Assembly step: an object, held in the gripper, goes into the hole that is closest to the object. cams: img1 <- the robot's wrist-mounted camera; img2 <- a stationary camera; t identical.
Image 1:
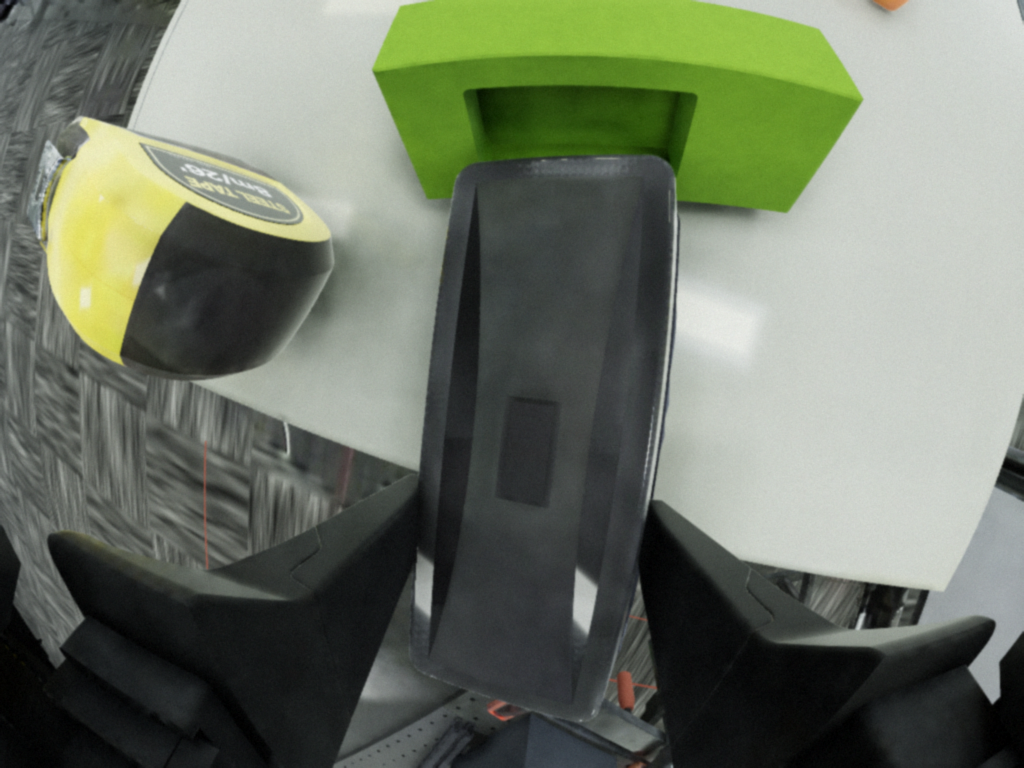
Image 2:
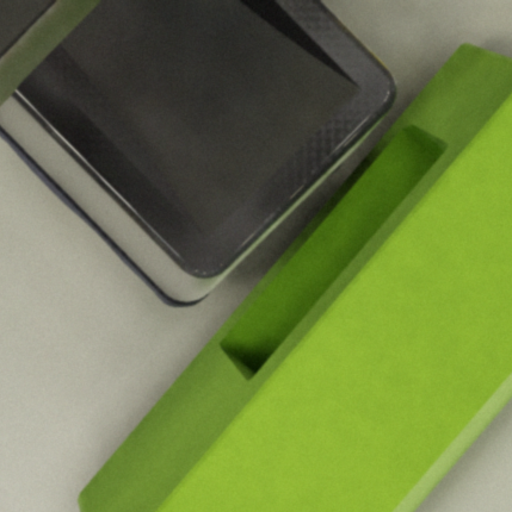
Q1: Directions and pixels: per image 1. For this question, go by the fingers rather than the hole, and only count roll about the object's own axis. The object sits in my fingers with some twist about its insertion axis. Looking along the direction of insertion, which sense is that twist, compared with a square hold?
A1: Counterclockwise
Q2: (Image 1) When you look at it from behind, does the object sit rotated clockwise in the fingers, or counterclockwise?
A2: counterclockwise
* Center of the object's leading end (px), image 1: (576, 182)
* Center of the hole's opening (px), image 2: (329, 248)
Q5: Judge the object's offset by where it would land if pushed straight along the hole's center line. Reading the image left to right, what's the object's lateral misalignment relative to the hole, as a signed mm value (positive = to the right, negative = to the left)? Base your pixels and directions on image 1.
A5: -1.6 mm
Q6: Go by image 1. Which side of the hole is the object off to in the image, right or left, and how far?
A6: Left, 1.6 mm
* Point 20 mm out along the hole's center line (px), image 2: (238, 171)
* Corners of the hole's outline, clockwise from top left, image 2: (408, 121), (451, 144), (245, 386), (218, 344)
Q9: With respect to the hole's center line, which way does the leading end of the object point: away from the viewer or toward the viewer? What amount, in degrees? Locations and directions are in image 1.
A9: 14 degrees toward
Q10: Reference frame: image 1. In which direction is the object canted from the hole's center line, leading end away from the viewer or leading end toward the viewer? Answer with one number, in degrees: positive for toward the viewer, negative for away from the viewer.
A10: 14
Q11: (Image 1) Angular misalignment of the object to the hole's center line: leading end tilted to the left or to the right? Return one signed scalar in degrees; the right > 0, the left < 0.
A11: 6
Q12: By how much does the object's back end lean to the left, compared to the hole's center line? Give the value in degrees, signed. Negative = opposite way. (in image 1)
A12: 6
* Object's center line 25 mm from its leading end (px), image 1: (567, 282)
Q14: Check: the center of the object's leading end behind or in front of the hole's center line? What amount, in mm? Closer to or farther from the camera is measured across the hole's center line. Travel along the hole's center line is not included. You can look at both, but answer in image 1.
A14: 8.9 mm behind
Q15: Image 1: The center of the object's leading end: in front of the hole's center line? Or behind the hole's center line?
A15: Behind
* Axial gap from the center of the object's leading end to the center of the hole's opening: 6.9 mm
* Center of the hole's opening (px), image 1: (581, 137)
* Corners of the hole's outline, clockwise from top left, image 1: (461, 89), (702, 94), (674, 184), (483, 180)
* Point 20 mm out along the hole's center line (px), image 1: (584, 203)
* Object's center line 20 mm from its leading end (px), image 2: (209, 124)
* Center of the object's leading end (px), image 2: (293, 209)
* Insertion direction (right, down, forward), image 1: [0.05, -0.97, 0.24]
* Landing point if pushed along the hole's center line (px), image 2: (324, 234)
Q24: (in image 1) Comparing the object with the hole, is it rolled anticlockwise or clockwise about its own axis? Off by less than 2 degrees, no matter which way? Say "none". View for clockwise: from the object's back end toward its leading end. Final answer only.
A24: Anticlockwise
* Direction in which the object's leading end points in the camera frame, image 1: [0.11, -0.99, -0.02]
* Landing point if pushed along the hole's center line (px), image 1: (576, 162)
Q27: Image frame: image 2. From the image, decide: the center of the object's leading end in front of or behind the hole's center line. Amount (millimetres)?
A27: 9.0 mm behind
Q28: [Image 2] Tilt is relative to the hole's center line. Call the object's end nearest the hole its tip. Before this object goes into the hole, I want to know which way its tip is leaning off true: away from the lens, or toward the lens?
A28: Toward the lens
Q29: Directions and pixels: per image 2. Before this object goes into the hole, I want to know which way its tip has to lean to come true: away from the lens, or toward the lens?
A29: Away from the lens
